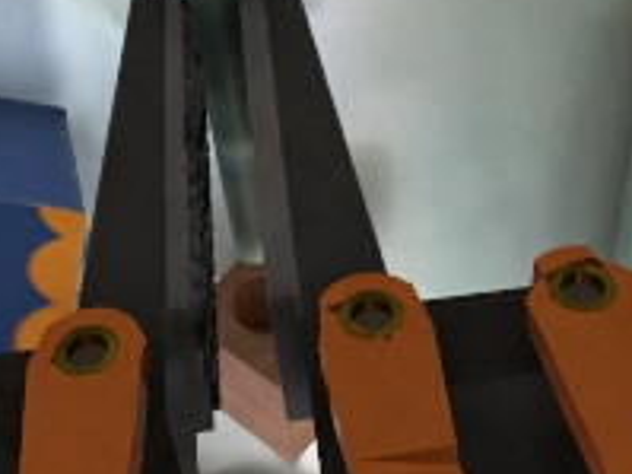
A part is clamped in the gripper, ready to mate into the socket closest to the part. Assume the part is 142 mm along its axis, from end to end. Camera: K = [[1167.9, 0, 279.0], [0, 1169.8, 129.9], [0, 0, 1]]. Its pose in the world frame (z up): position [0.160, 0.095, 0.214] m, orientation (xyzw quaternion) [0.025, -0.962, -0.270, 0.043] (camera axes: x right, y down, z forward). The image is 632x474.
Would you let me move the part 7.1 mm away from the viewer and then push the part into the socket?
Not yet. Swing the part's back end 4° toward the viewer, pivoting on its leading end. Then make that move, and slide it straight in.
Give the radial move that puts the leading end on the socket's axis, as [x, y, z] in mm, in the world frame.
[0.8, -2.1, -6.7]
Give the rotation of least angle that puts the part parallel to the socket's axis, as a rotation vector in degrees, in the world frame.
[-4, -1, -1]
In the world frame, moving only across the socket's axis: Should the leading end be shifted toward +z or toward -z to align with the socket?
-z
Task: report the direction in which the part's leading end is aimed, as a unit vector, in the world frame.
[-0.18, 0.95, -0.24]
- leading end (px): (257, 249)
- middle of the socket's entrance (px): (263, 304)
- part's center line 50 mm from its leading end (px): (221, 33)
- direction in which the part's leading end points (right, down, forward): [0.09, 0.69, 0.71]
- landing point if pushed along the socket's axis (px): (269, 335)
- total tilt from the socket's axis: 4°
